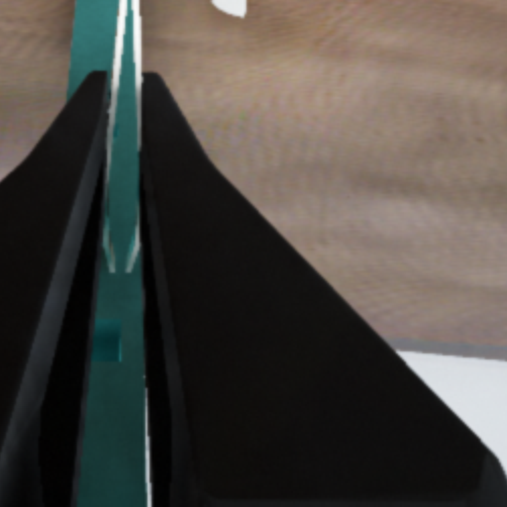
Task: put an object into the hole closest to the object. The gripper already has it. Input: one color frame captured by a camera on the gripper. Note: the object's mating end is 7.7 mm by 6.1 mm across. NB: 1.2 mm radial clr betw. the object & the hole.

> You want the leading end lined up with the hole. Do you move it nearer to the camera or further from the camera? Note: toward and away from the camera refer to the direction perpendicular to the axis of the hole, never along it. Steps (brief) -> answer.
Leading end at [120, 266], hole at [98, 339]
Gap along the axis ≈ 29.2 mm
Pushed straight in, it lands at [117, 330]
Its miss has a component of 9.0 px further from the camera
Scale that way ≈ 4.97 px/mm
Offset = 9.0 / 4.97 = 1.8 mm
=> nearer
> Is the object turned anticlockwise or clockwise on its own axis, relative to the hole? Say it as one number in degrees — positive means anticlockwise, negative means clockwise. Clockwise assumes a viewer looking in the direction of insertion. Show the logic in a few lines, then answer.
Across its leading end, its midline runs from [108, 266] to [132, 266]
Matched to the hole, that would run from [108, 266] to [132, 265]
So it's rolled about 0°
=> 0
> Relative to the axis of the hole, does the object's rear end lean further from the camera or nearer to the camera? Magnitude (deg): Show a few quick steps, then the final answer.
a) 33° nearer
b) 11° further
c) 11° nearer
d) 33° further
If it were straight, the object would be seen about 26° from end-on
It's seen about 37° from end-on
Its rear end leans 37 - 26 = 11° further from the camera, so its leading end points nearer to the camera
=> b
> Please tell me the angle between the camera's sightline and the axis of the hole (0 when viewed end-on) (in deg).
21°
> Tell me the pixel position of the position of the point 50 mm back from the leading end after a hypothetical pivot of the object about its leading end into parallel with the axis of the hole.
[129, 103]
